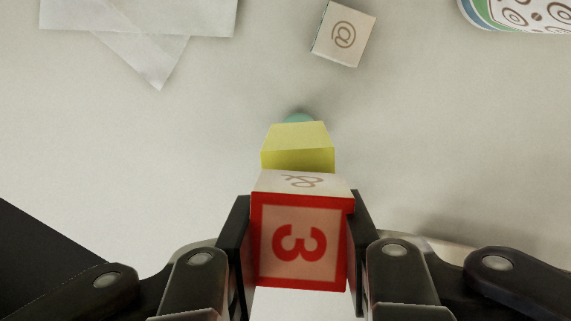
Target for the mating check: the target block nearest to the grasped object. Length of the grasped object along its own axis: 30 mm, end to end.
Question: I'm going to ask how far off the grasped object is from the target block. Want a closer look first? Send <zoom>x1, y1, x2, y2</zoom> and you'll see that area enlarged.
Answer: <zoom>200, 100, 390, 290</zoom>
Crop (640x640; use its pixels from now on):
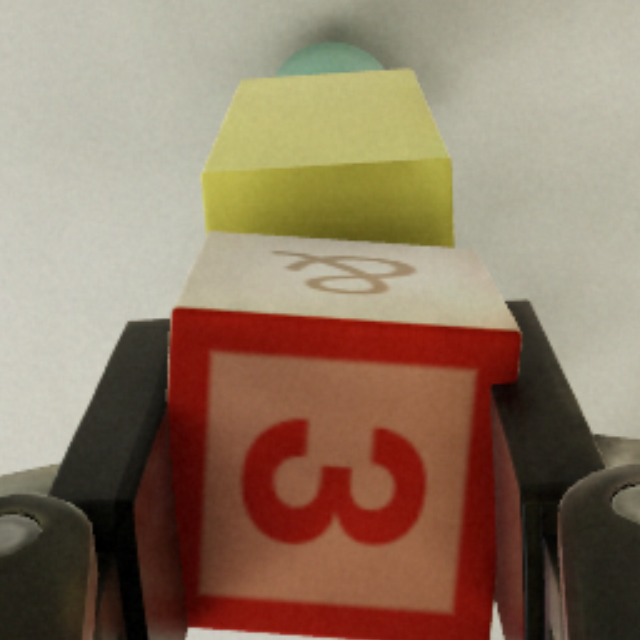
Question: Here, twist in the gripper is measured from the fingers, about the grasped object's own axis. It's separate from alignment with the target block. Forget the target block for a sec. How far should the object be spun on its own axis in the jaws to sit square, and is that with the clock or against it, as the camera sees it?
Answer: 7.7 degrees against the clock
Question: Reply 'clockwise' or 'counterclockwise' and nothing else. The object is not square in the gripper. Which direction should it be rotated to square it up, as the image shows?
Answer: counterclockwise
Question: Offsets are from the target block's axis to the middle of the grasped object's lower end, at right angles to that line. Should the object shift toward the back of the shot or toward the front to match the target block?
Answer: Toward the front
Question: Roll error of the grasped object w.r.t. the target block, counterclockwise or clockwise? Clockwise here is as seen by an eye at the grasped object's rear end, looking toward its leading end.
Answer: clockwise
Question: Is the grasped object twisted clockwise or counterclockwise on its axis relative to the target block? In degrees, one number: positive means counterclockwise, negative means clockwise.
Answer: -7.5
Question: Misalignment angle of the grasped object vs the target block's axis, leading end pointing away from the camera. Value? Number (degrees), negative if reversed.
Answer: +5.0
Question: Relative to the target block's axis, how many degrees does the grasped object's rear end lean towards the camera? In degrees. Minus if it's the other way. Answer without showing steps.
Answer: +5.0
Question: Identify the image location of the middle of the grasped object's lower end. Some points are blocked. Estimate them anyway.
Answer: [332, 368]
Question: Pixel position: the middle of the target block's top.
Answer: [332, 284]
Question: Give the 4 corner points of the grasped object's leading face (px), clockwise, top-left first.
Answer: [206, 229], [478, 248], [453, 502], [193, 483]
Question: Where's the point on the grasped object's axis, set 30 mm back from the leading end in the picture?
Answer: [334, 484]
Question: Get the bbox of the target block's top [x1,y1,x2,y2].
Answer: [197, 156, 461, 404]
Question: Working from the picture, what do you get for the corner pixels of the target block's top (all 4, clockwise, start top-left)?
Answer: [197, 171], [453, 156], [461, 392], [219, 404]
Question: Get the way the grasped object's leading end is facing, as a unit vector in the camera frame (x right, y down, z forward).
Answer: [0.03, -0.19, 0.98]
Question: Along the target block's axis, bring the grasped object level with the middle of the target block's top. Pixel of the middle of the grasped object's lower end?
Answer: [332, 347]
